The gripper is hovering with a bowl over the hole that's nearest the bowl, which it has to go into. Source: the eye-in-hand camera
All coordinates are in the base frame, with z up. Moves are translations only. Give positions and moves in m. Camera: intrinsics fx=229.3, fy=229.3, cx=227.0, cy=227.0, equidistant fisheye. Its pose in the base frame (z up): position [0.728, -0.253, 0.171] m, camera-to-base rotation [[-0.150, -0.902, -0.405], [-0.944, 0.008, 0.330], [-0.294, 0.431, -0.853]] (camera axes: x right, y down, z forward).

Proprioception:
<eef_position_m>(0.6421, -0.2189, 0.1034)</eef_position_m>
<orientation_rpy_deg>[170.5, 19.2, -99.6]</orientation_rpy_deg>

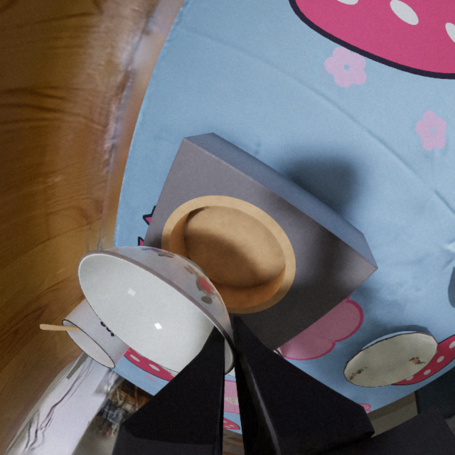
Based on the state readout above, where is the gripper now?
(0.6421, -0.2189, 0.1034)

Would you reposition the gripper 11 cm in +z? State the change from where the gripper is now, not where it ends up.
(0.0000, 0.0000, 0.1100)
